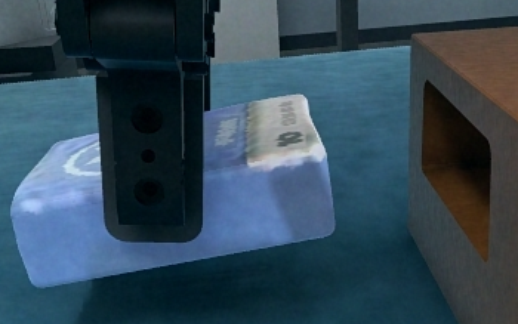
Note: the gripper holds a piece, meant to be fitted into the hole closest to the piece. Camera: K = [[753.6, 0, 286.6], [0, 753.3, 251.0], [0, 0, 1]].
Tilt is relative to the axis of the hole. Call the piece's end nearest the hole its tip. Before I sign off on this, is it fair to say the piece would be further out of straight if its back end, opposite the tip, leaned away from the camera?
Yes
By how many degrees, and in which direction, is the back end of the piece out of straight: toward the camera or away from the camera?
3°, away from the camera
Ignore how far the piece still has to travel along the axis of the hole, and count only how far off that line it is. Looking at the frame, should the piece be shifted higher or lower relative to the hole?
Lower
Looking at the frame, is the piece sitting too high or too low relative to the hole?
Too high
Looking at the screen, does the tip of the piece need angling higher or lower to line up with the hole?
Lower
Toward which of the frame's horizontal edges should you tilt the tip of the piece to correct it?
Toward the bottom edge
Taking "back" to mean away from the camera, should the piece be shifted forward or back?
forward
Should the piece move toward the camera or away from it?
toward
